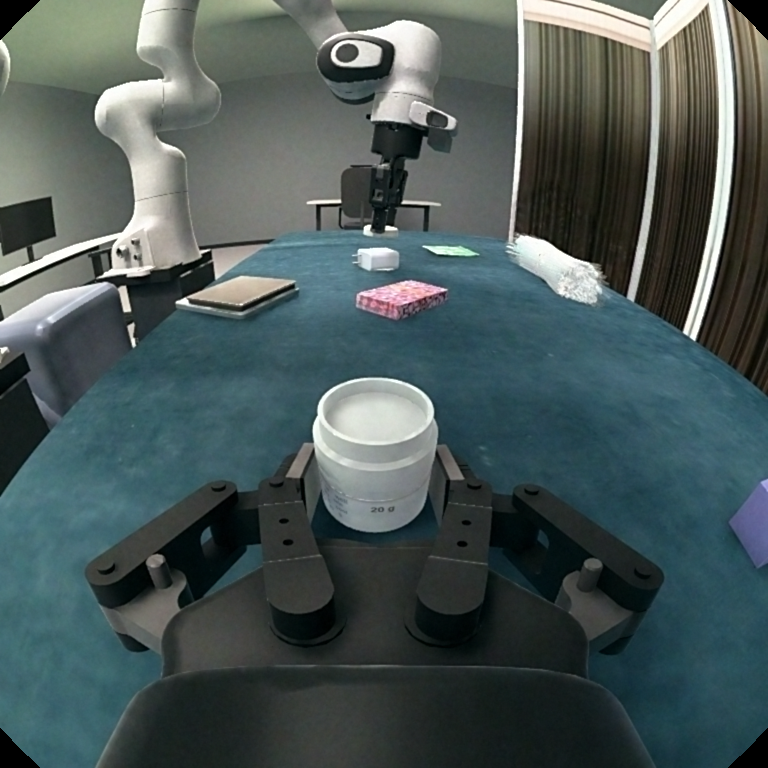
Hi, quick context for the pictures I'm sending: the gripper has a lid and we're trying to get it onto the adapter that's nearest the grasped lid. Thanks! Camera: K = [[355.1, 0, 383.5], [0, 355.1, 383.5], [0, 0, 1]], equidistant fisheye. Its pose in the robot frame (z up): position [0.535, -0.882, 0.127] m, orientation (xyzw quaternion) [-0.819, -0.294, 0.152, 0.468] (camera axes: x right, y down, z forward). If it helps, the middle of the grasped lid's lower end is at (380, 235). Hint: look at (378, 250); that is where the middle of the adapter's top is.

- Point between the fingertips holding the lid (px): (382, 228)
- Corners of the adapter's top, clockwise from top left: (358, 249), (385, 247), (398, 251), (370, 253)
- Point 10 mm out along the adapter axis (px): (378, 244)
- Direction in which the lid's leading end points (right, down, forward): [-0.08, 0.84, 0.54]
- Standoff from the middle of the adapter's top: 26.4 mm
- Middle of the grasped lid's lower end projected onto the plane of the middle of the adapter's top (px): (380, 250)

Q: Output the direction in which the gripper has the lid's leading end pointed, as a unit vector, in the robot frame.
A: [-0.06, -0.01, -1.00]

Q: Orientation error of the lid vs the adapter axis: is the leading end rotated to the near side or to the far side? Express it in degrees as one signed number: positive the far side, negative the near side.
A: 2

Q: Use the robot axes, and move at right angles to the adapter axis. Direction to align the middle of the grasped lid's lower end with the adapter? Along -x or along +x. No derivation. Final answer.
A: -x

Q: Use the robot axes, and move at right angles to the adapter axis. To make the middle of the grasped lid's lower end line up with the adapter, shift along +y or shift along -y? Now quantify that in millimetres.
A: Hard to tell from this view: somewhere between 4.0 mm -y and 7.0 mm +y. A closer look or another angle would help.
